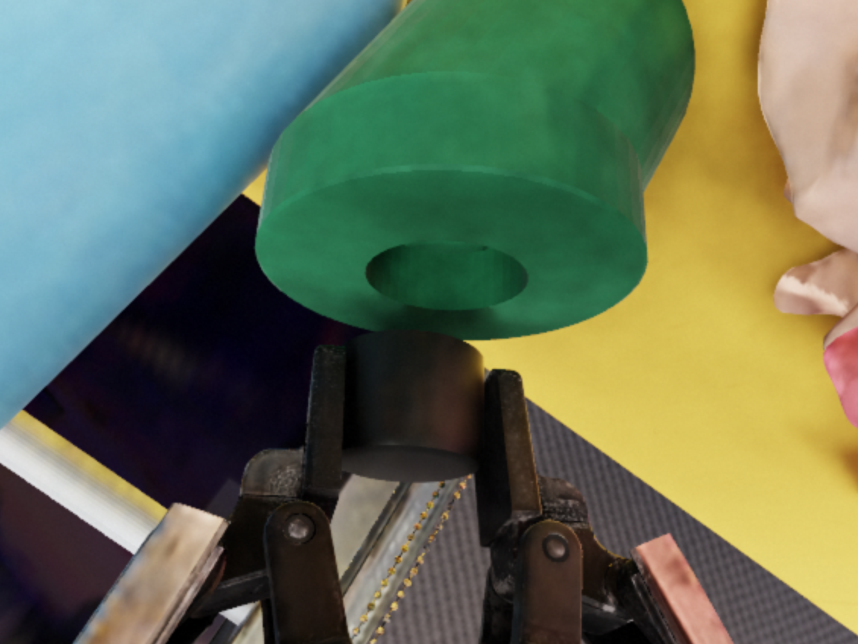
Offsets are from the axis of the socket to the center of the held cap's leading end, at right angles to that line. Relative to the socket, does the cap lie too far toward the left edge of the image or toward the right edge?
It lies too far toward the left edge.
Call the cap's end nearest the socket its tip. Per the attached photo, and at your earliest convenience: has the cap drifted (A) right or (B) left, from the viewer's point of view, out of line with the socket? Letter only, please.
B
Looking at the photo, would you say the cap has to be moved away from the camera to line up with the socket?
No
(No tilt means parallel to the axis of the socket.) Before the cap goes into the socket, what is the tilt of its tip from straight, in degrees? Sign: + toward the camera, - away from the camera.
-5°
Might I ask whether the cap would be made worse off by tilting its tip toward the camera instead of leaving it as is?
No
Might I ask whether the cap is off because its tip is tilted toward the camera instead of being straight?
No
